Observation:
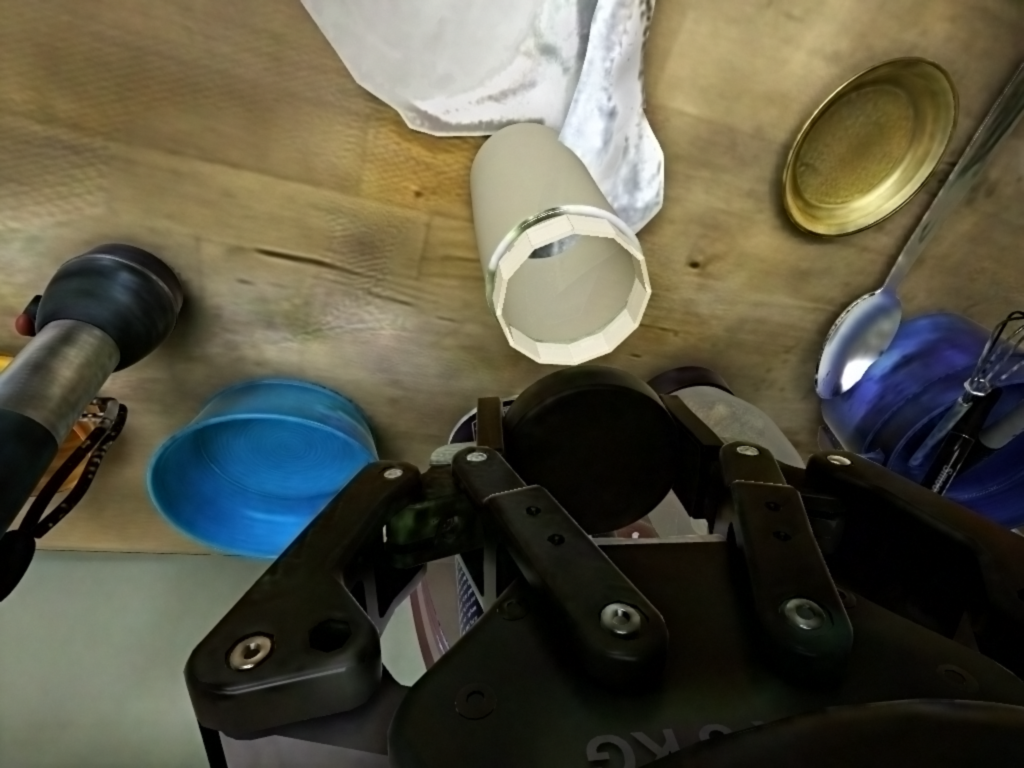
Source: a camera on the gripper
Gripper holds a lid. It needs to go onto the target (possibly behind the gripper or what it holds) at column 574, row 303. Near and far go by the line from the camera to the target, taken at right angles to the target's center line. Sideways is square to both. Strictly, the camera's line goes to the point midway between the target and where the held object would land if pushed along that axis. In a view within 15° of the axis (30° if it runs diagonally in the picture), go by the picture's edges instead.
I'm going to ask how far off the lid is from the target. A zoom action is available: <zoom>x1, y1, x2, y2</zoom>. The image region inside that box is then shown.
<zoom>330, 40, 750, 460</zoom>
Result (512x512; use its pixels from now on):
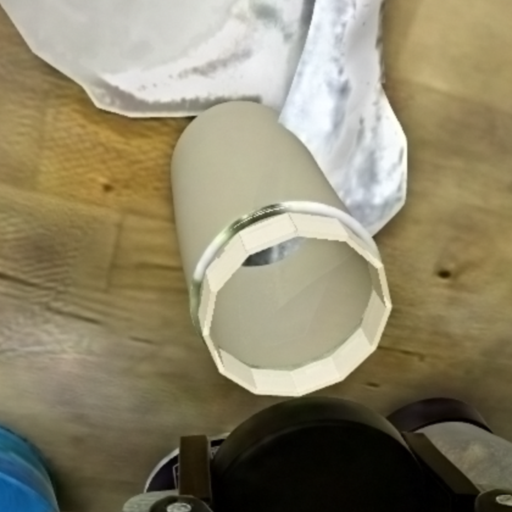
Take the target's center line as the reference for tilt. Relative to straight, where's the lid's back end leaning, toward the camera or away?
It's leaning toward the camera.
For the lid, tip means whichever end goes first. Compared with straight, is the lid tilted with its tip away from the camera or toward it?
It's tilted with its tip away from the camera.
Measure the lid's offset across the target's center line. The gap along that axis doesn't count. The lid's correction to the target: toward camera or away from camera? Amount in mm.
Toward camera, 33.1 mm.
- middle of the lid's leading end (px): (309, 489)
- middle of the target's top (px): (298, 321)
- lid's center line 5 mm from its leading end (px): (312, 500)
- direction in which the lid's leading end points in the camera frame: [-0.07, -0.44, 0.90]
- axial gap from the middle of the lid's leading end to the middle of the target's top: 20.6 mm
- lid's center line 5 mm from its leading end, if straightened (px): (314, 504)
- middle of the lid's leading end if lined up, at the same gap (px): (320, 372)
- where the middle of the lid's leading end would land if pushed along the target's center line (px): (290, 434)
